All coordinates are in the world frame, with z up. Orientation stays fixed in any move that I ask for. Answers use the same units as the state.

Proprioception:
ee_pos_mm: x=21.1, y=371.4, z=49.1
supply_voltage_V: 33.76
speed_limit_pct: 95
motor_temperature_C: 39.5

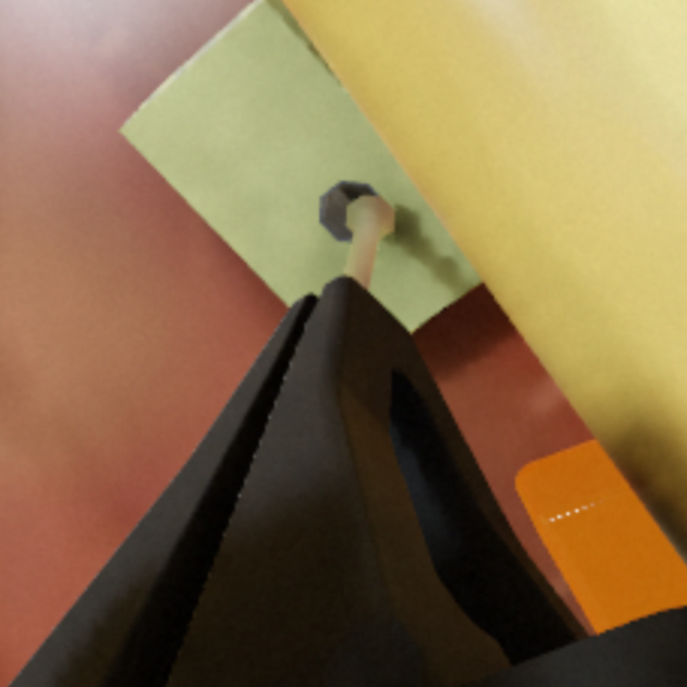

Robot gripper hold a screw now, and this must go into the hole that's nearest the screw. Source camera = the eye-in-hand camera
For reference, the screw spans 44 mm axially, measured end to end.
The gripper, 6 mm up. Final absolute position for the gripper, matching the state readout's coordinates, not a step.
x=21.1, y=371.4, z=55.1
